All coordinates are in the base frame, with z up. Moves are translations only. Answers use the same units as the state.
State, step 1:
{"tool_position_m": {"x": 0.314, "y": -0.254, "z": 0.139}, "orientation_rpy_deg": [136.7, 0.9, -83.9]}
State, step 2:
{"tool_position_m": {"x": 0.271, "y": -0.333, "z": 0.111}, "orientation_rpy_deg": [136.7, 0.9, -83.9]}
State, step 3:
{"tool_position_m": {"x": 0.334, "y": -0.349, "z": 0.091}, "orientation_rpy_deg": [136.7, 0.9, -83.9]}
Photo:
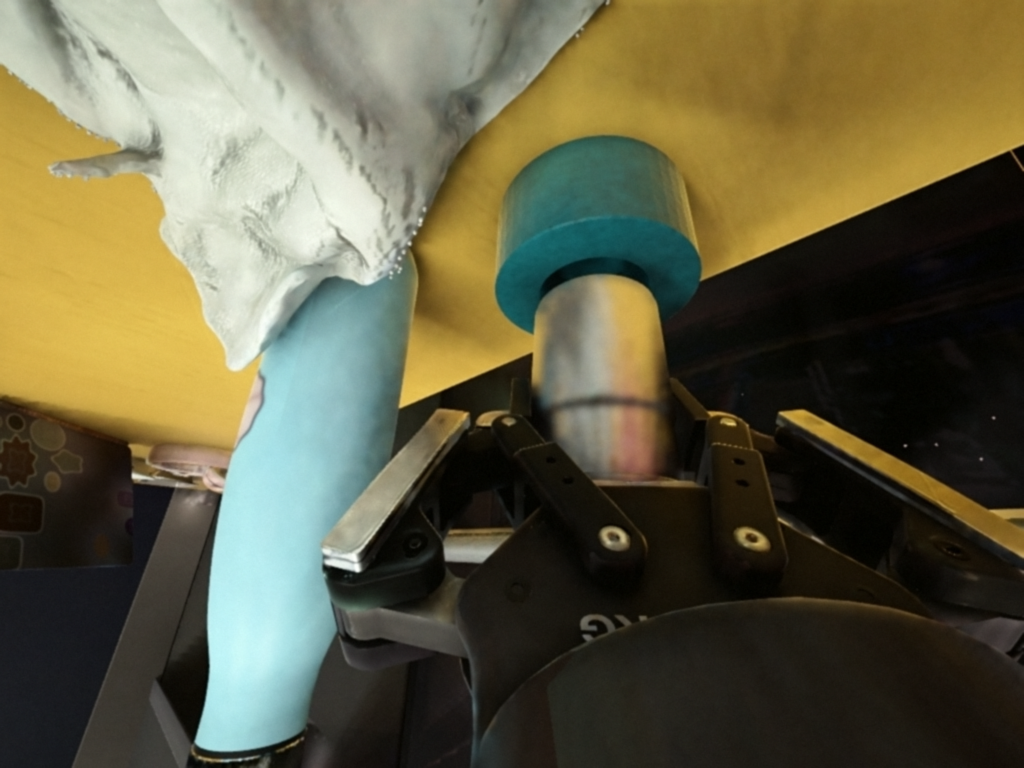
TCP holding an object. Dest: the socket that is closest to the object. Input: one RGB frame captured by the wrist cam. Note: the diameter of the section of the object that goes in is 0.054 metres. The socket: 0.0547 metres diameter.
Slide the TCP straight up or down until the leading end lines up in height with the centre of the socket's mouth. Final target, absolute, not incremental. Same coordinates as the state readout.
{"x": 0.334, "y": -0.349, "z": 0.073}
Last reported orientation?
[136.7, 0.9, -83.9]
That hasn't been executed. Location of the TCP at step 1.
{"x": 0.314, "y": -0.254, "z": 0.139}
